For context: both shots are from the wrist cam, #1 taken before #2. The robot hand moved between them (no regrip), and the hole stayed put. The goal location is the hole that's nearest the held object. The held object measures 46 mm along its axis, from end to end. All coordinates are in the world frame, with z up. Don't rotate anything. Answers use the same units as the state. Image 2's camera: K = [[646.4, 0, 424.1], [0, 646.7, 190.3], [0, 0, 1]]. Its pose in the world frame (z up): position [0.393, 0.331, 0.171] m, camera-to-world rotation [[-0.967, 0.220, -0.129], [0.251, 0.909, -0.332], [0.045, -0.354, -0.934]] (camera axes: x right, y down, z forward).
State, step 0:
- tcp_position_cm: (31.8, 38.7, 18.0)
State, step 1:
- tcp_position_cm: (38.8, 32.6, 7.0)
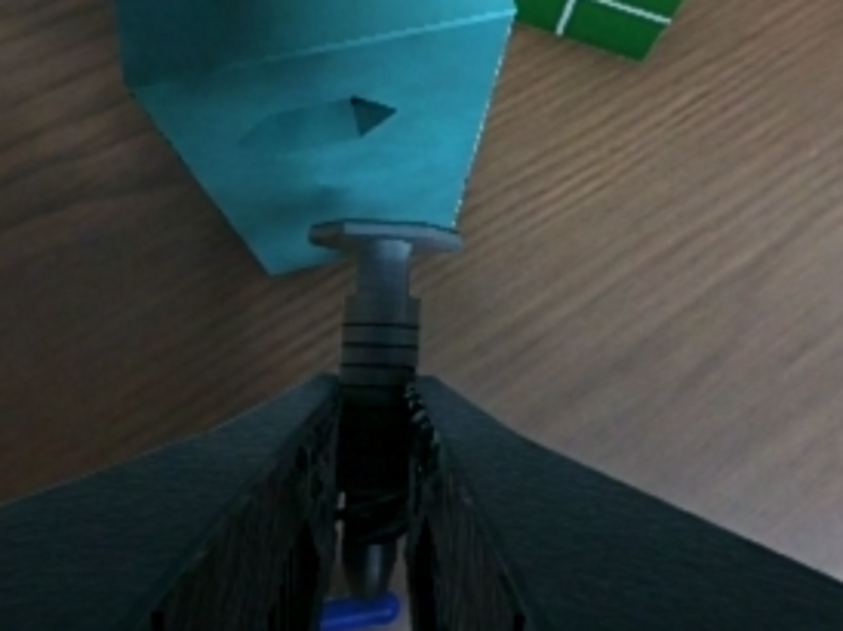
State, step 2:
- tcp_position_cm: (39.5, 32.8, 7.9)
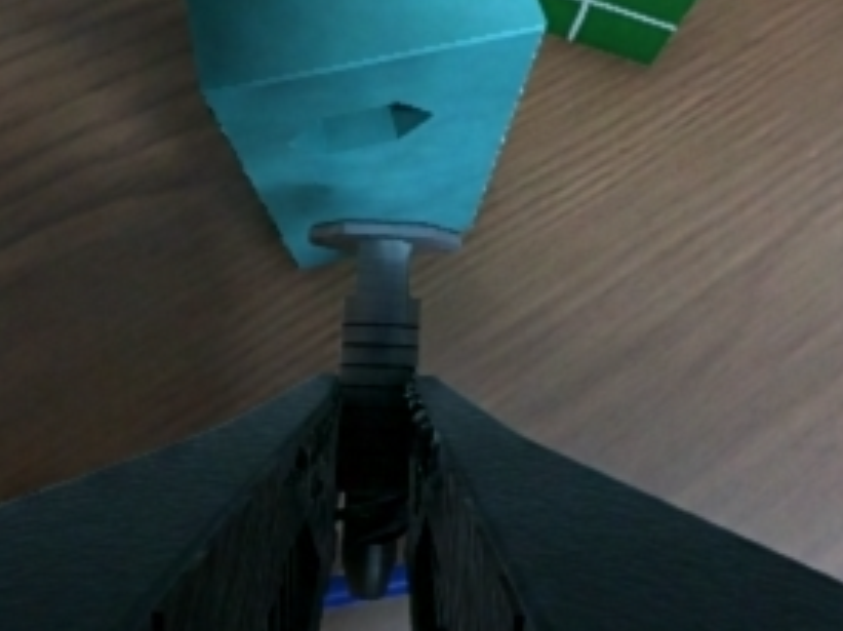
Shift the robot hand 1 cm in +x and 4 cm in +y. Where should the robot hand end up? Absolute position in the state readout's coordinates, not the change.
(40.5, 36.8, 7.9)
